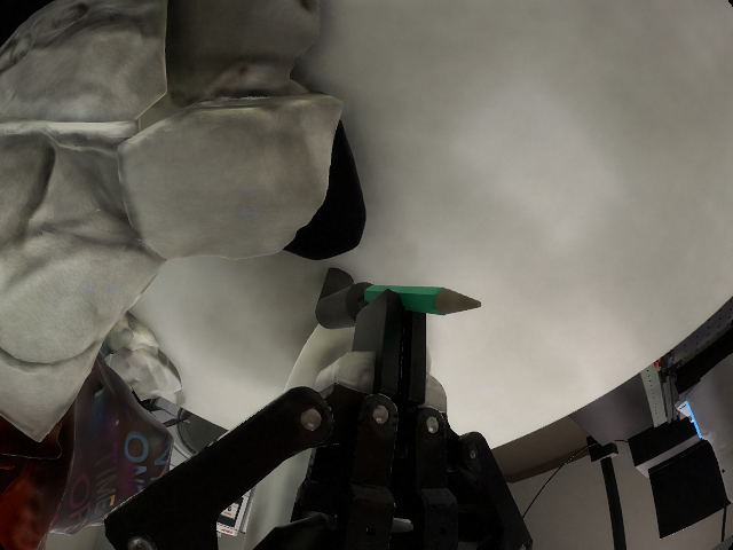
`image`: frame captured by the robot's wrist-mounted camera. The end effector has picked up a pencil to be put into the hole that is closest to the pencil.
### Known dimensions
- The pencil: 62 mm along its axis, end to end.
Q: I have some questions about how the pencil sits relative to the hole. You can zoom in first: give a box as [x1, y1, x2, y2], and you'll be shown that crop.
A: [300, 240, 420, 360]
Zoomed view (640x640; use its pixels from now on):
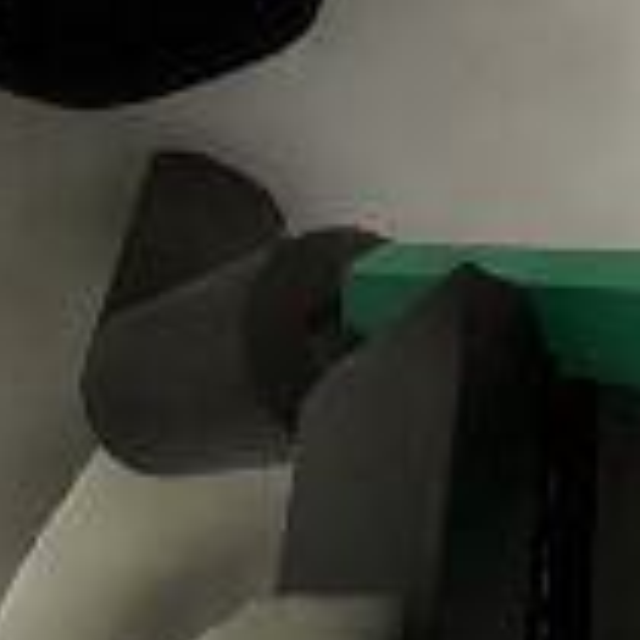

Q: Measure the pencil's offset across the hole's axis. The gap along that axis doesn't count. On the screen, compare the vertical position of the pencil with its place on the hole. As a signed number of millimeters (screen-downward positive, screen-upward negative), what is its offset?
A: -2.9 mm

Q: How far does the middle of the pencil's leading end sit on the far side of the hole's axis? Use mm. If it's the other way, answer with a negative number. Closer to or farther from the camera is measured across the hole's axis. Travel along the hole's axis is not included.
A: -0.1

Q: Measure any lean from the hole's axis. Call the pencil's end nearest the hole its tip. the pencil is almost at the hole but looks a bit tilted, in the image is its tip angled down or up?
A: its tip is angled up.

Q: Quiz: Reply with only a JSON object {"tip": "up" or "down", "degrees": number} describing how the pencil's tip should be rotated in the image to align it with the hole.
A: {"tip": "down", "degrees": 10}

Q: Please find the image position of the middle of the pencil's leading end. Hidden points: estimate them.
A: [382, 295]

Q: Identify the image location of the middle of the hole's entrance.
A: [351, 341]

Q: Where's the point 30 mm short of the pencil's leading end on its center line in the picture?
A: [591, 314]

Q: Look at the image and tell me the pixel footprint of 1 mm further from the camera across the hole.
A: 10.8

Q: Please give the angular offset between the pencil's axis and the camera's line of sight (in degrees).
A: 27°

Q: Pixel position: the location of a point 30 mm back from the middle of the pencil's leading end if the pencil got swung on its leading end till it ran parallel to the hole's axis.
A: [584, 230]
